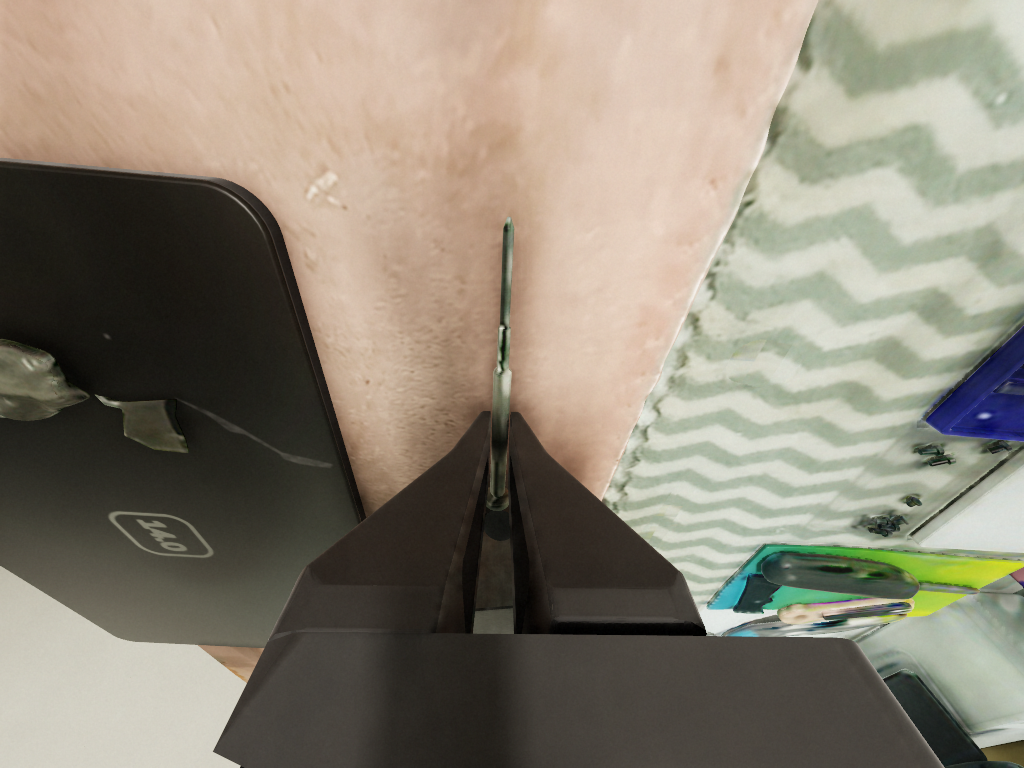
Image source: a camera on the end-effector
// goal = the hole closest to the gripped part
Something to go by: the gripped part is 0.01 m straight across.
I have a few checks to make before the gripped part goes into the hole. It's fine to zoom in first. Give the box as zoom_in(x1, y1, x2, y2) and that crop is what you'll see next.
zoom_in(410, 410, 560, 560)
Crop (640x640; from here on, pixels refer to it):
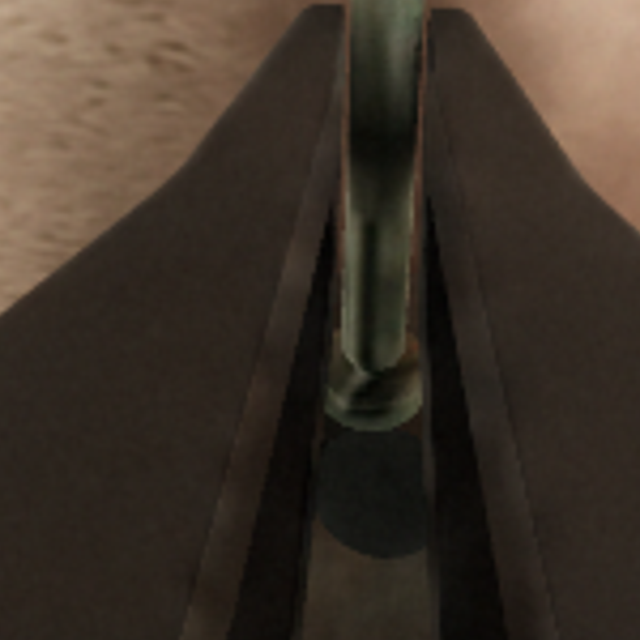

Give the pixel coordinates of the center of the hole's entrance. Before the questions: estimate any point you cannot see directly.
[381, 489]

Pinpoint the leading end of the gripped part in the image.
[371, 392]

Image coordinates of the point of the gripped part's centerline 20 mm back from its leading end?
[378, 233]

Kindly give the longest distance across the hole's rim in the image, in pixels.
145 px

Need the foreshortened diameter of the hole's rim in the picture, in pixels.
130 px

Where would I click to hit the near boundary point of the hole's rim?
[362, 554]

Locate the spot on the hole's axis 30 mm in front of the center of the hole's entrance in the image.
[449, 277]

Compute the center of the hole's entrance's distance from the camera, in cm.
14.3 cm

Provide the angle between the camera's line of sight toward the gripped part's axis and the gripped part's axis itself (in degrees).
40°

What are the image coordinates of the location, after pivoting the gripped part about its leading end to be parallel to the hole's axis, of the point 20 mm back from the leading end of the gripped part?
[411, 253]

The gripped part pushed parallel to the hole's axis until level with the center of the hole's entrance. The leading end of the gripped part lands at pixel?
[366, 407]

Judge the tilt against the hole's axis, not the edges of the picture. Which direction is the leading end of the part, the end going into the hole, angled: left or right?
right

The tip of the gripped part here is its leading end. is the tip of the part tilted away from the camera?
no

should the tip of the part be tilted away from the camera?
yes

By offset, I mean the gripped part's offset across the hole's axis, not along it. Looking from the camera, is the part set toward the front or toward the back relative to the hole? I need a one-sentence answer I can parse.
It is set toward the back.
